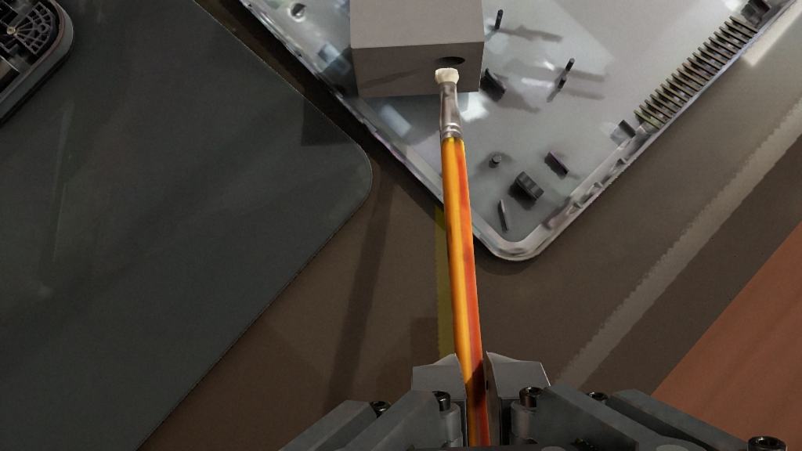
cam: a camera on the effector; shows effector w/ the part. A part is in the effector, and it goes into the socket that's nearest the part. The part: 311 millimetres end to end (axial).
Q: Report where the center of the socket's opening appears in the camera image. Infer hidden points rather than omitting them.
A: (449, 61)
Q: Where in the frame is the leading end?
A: (446, 68)
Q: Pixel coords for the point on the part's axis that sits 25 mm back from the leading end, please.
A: (449, 109)
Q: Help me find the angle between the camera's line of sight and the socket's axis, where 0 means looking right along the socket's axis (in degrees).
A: 57.2
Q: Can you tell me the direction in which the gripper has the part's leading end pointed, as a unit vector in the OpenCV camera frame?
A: [-0.01, -0.78, 0.63]
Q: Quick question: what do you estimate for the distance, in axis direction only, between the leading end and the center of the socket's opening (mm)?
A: 5
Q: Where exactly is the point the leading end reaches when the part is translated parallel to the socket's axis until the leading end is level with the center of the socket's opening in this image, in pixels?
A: (445, 59)
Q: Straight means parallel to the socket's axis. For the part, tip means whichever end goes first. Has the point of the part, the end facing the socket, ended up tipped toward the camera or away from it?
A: Away from it
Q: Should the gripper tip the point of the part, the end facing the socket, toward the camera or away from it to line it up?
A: Toward the camera
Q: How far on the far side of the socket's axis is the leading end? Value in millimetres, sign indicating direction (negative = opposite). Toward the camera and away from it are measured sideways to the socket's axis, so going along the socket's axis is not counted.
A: -2
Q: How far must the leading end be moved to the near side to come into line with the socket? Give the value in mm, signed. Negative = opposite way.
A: -2
